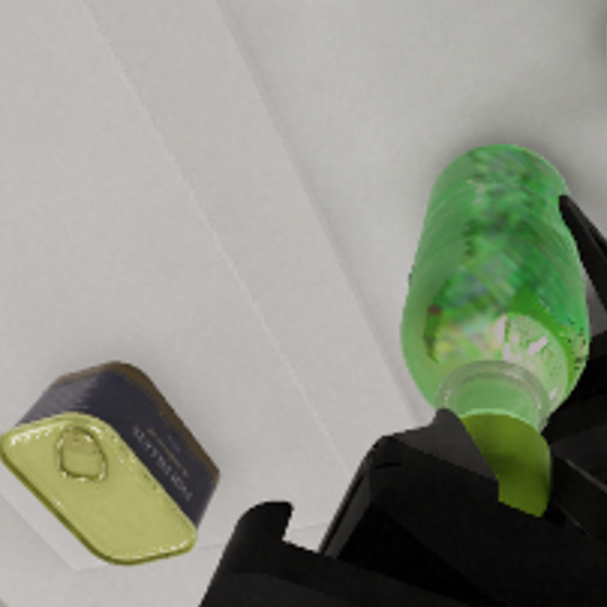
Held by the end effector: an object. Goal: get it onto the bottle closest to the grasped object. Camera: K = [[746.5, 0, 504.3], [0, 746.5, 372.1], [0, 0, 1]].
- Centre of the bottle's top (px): [490, 445]
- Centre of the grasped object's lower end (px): [491, 458]
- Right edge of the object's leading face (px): [550, 462]
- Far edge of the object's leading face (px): [488, 500]
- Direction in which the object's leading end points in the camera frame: [0.03, -0.59, 0.81]
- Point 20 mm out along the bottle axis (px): [487, 500]
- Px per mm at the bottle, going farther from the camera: 2.8
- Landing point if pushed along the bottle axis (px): [492, 440]
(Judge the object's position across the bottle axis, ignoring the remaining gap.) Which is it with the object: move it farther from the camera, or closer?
Move it farther from the camera, 2 mm.
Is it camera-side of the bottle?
Yes.
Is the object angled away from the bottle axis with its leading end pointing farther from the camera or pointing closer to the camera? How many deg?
0°
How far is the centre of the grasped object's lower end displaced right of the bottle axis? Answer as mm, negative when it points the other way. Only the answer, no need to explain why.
0
